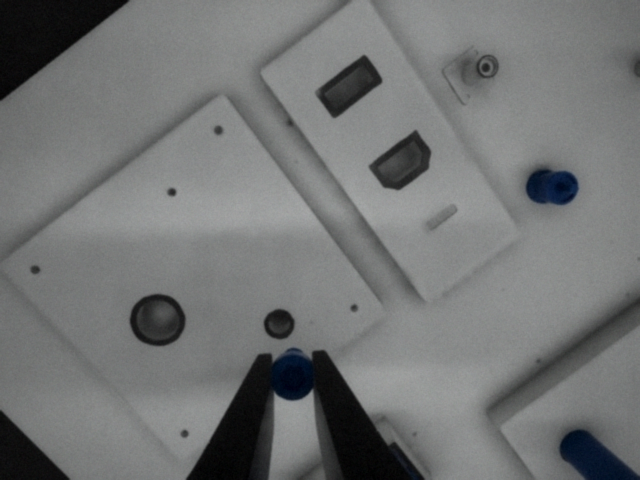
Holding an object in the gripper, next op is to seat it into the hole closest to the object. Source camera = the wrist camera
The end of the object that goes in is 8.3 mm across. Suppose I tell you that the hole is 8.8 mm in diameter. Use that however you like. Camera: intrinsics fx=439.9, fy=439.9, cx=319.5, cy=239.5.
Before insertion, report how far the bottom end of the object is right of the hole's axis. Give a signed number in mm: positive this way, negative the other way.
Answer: 5.2
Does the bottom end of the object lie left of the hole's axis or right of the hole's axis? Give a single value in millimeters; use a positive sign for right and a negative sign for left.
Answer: 5.2
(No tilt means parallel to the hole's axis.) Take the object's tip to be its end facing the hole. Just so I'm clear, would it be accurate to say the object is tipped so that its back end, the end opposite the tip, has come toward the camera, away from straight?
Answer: Yes
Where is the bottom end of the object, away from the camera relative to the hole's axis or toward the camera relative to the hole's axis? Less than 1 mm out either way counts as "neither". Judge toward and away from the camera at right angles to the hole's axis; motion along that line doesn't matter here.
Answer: away
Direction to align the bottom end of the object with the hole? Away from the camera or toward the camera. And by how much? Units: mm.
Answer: toward, 1.7 mm
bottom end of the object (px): (293, 359)
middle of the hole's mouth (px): (279, 324)
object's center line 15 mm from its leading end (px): (293, 367)
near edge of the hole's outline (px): (279, 314)
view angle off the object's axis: 10 deg
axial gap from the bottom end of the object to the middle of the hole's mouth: 31.4 mm
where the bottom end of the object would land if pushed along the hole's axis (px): (291, 327)
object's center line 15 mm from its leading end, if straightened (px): (294, 379)
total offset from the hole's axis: 5.5 mm
